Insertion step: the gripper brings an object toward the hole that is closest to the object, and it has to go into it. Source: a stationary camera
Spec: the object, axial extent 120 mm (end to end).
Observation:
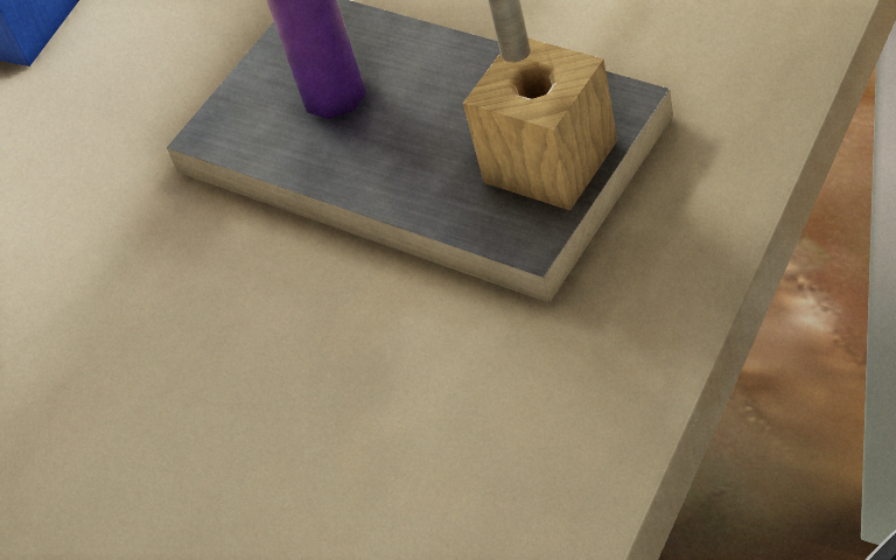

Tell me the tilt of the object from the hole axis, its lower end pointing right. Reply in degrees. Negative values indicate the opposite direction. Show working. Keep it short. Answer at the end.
Lower end at (516, 53)
10 mm back along its center line: (510, 26)
If it were straight, that would be at (510, 27)
The difference has a component of 0.1 px left
At about 3.63 px/mm, that's 0.1 / 3.63 = 0.0 mm
Its rear end leans asin(0.0 / 10) = 0° that way
=> 0

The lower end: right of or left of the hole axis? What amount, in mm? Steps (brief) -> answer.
Lower end at (516, 53), hole at (533, 80)
Gap along the axis ≈ 10.2 mm
Pushed straight in, it lands at (521, 79)
Its miss has a component of 11.1 px left
Scale that way ≈ 3.52 px/mm
Offset = 11.1 / 3.52 = 3.2 mm
=> Left, 3.2 mm

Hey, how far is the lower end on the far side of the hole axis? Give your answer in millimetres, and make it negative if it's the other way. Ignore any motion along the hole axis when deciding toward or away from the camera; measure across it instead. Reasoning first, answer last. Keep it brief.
Lower end at (516, 53), hole at (533, 80)
Gap along the axis ≈ 10.2 mm
Pushed straight in, it lands at (521, 79)
Its miss has a component of 3.6 px away from the camera
Scale that way ≈ 2.44 px/mm
Offset = 3.6 / 2.44 = 1.5 mm
=> 1.5
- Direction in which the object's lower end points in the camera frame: [0.19, 0.64, 0.74]
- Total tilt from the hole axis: 2 degrees
